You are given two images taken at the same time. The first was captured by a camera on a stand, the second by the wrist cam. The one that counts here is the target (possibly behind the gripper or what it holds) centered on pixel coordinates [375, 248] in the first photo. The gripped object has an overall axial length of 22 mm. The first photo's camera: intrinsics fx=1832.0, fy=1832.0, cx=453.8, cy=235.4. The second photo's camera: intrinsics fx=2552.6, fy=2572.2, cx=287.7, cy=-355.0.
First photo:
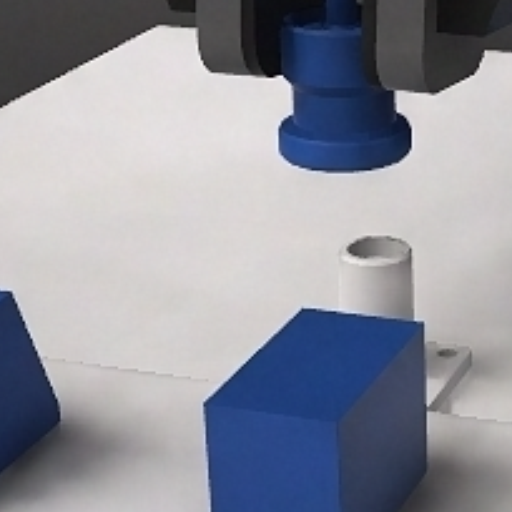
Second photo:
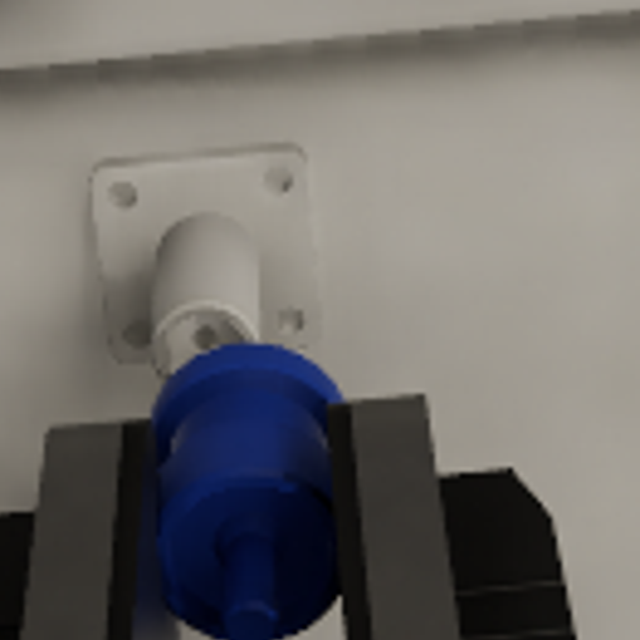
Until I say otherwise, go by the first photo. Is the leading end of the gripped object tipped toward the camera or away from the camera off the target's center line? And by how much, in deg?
0°

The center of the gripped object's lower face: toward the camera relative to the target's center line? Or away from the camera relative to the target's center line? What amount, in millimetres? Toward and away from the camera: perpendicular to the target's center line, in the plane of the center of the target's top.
1.3 mm away

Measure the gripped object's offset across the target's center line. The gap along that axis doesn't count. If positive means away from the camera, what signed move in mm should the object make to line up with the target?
-1.3 mm
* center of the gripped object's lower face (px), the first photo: (345, 152)
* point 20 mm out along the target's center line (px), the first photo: (369, 75)
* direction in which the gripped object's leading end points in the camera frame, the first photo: [0.00, 0.94, 0.35]
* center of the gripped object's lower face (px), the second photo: (249, 430)
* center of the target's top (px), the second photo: (205, 353)
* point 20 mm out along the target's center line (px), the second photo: (203, 506)
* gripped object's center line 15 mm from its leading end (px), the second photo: (250, 557)
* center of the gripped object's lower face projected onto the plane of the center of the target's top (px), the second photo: (248, 351)
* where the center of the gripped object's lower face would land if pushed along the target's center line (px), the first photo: (348, 245)
